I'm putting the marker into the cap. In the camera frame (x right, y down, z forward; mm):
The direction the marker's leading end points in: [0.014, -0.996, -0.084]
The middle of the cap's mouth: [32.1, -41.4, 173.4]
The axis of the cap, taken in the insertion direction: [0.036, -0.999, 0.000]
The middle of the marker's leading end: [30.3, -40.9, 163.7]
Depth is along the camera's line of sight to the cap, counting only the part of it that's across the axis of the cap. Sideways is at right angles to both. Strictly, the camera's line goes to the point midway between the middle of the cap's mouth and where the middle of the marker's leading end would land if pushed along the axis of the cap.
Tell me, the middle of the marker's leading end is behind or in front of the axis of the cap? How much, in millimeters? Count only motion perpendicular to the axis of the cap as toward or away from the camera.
9.9 mm in front
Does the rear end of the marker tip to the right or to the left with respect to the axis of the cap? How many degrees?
0 degrees
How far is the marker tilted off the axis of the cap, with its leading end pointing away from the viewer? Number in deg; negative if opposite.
-5
